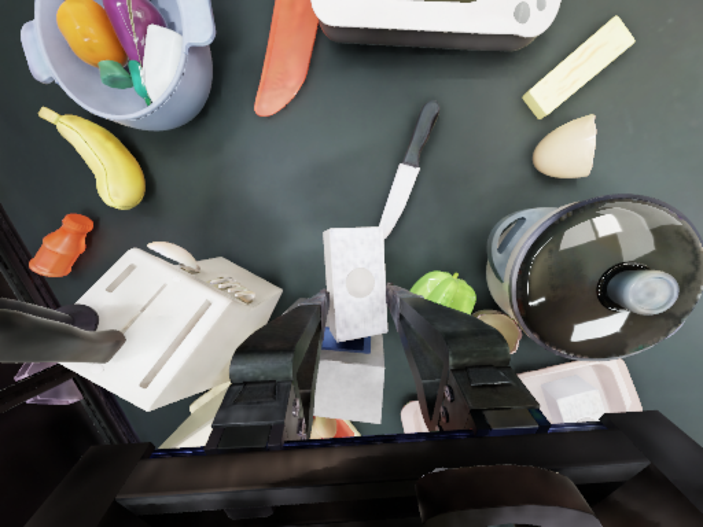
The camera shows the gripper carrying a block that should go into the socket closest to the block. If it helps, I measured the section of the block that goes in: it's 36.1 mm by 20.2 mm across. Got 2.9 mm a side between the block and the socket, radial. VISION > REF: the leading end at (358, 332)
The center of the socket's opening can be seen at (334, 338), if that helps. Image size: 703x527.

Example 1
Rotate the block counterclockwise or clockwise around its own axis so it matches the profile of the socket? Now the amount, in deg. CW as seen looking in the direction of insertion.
clockwise, 24°
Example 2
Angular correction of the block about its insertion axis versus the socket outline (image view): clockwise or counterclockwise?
clockwise
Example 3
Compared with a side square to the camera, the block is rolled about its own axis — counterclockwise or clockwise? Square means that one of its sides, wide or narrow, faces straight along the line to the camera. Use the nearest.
counterclockwise
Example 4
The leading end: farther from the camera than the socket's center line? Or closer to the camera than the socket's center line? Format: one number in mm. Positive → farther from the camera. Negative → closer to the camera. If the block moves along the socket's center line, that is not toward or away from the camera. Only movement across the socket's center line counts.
-2
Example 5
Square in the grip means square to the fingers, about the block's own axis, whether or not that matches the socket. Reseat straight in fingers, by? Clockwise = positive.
+17°
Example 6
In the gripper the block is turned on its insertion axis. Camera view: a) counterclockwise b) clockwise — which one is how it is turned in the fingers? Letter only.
a
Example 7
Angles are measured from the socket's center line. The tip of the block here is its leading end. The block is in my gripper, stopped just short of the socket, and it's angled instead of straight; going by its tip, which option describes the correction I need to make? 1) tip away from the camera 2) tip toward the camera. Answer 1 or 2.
1
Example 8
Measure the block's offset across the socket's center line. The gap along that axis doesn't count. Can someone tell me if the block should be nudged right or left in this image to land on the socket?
It should be nudged left.
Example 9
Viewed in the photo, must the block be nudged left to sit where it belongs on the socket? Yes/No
Yes
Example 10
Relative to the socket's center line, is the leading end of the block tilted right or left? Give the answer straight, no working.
right
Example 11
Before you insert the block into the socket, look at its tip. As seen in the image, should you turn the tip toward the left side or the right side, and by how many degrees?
The left side, 6 degrees
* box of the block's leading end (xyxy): [329, 323, 388, 342]
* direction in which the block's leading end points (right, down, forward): [0.06, 1.00, 0.08]
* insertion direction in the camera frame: [-0.04, 0.99, 0.16]
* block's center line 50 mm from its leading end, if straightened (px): (361, 261)
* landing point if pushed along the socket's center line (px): (357, 340)
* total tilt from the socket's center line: 8°
